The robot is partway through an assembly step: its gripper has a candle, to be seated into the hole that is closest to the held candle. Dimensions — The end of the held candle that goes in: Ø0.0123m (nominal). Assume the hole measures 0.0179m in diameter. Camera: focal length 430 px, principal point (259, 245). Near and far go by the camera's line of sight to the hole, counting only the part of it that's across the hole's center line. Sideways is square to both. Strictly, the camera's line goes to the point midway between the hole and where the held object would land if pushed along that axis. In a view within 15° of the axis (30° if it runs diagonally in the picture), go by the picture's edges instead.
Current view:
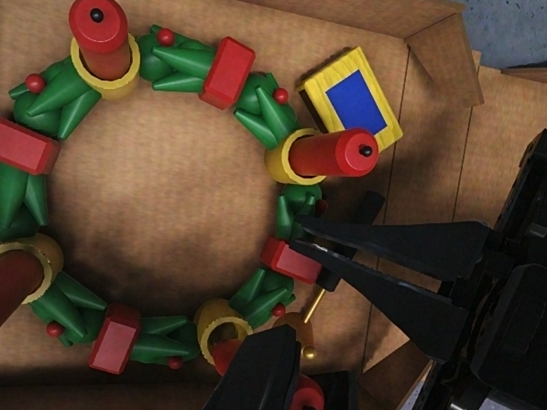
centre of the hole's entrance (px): (228, 342)
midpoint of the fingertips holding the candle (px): (302, 354)
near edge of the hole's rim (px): (219, 324)
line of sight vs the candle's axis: 23 degrees
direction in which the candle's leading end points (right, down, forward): [-0.39, 0.00, 0.92]
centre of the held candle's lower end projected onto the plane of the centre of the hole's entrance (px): (223, 349)
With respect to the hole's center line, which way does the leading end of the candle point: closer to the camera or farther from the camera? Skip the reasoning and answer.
farther
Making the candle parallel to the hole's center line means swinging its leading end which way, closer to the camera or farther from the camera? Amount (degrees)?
5 degrees closer
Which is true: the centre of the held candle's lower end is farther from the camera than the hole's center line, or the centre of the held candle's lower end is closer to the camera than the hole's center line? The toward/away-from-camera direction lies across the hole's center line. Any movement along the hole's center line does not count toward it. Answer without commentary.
farther
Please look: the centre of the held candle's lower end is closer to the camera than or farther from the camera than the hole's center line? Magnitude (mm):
1.8 mm farther
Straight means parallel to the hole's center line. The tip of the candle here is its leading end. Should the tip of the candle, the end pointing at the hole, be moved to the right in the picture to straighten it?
Yes
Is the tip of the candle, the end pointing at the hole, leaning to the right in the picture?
No
